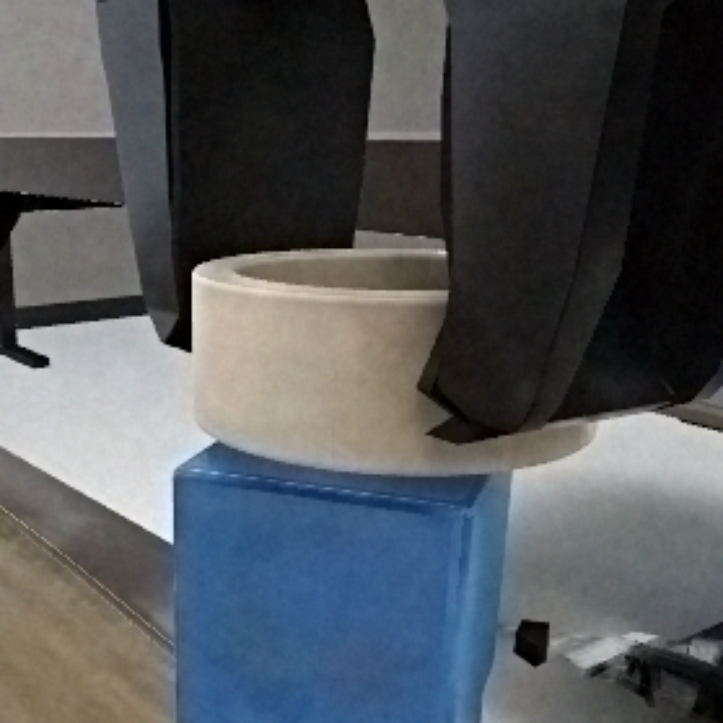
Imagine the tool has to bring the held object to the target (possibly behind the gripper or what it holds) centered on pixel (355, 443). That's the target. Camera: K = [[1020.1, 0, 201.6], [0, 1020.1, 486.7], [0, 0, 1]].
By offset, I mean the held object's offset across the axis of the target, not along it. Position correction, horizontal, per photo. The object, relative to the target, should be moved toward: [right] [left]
Left
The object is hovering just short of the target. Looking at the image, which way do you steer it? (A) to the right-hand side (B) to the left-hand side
B
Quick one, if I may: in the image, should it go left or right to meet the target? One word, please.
left
